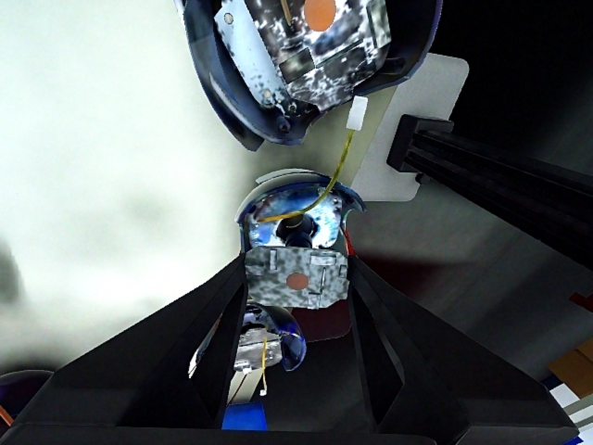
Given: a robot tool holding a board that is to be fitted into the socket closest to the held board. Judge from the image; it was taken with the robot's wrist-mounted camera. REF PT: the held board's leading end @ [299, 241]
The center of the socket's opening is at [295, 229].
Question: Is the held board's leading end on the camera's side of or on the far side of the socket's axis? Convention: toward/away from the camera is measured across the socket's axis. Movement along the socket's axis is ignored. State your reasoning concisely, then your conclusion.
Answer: Leading end at [299, 241], socket at [295, 229]
Gap along the axis ≈ 10.7 mm
Pushed straight in, it lands at [295, 231]
Its miss has a component of 2.2 px away from the camera
Scale that way ≈ 1.23 px/mm
Offset = 2.2 / 1.23 = 1.8 mm
Answer: Far side
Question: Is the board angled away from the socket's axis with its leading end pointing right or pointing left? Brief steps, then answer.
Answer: Leading end at [299, 241]
30 mm back along its center line: [297, 276]
If it were straight, that would be at [310, 278]
The difference has a component of 11.9 px left
At about 2.0 px/mm, that's 11.9 / 2.0 = 6.0 mm
Its tail end leans asin(6.0 / 30) = 12° that way, so its leading end points right
Answer: Right
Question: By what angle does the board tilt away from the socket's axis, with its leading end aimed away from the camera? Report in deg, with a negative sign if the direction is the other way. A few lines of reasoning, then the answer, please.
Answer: Leading end at [299, 241]
30 mm back along its center line: [297, 276]
If it were straight, that would be at [310, 278]
The difference has a component of 4.7 px towards the camera
At about 1.35 px/mm, that's 4.7 / 1.35 = 3.5 mm
Its tail end leans asin(3.5 / 30) = 7° that way, so its leading end points away from the camera
Answer: 7
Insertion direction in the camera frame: [-0.19, -0.55, 0.82]
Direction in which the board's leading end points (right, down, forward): [0.03, -0.50, 0.86]
